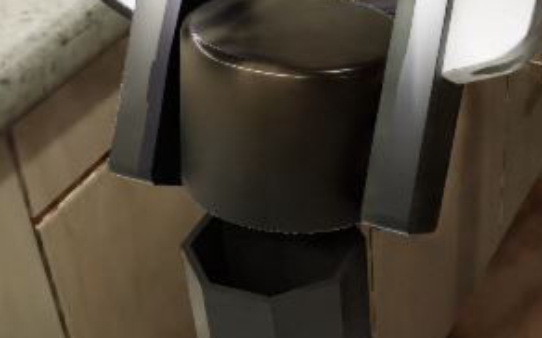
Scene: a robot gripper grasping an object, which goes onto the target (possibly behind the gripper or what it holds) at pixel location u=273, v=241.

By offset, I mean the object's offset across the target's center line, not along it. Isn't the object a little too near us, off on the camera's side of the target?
No
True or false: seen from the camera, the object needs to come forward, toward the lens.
True
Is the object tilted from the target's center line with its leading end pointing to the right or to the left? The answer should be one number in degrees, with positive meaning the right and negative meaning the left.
-7
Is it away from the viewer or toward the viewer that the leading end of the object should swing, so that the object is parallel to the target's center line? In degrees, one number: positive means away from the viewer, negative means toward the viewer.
8
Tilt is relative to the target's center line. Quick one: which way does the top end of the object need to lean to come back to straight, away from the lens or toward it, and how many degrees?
Toward the lens, 8°
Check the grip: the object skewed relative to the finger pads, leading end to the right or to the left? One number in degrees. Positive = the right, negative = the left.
-1
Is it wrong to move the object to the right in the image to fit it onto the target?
Yes
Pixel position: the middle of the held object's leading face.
(292, 180)
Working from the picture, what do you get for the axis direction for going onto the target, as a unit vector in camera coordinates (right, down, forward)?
[-0.02, 0.76, 0.65]
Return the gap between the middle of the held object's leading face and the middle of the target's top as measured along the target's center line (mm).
6.8 mm
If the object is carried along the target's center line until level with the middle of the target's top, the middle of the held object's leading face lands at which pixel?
(295, 214)
